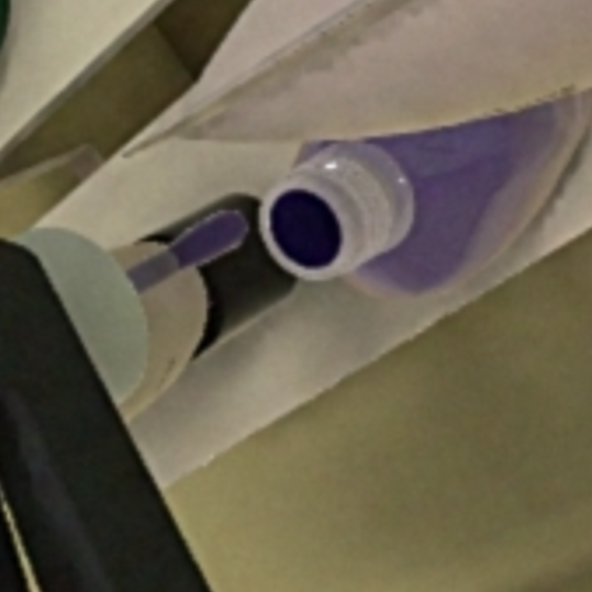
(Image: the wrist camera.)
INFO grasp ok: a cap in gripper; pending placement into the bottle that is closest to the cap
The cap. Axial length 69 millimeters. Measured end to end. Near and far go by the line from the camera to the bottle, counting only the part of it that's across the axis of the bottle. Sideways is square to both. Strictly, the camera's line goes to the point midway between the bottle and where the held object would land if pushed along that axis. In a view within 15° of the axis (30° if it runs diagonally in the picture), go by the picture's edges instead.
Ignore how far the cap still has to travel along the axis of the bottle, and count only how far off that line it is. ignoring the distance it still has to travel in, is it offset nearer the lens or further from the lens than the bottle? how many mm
nearer the lens, 2.8 mm
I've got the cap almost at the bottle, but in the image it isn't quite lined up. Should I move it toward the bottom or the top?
bottom
